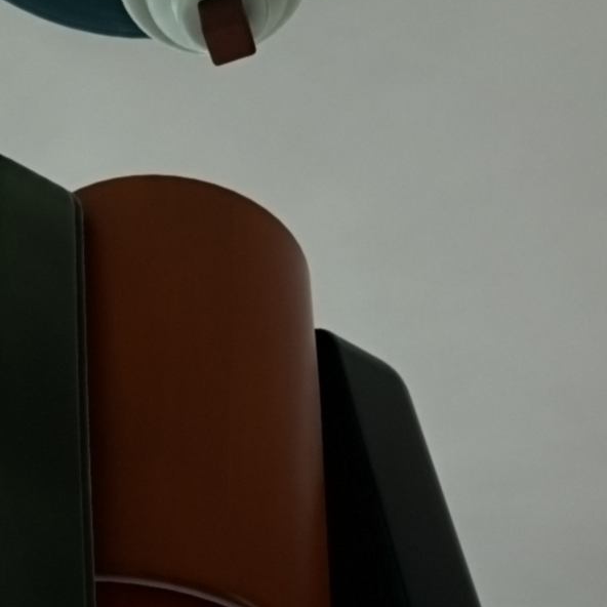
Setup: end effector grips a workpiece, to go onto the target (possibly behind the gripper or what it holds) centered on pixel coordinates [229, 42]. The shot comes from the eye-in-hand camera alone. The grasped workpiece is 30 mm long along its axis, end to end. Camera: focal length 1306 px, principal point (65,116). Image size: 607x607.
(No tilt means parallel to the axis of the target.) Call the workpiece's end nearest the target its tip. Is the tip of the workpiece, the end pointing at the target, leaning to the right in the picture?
Yes
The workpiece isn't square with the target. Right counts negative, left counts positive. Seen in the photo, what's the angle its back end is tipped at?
8°
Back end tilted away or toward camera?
away
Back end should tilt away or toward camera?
toward
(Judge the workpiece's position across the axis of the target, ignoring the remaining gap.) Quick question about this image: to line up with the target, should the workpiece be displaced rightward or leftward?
It should be displaced rightward.
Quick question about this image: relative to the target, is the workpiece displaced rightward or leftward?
It's displaced leftward.
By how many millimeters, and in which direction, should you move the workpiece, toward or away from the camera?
3.3 mm toward the camera
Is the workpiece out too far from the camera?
Yes
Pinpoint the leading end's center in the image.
(162,277)
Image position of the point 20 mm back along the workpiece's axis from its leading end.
(135,569)
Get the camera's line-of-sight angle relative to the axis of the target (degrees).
24°
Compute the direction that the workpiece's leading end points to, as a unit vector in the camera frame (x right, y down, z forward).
[0.12, -0.65, 0.75]
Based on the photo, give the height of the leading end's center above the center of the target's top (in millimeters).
26.8 mm
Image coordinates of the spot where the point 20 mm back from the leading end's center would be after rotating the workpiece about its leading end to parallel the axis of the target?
(180,505)
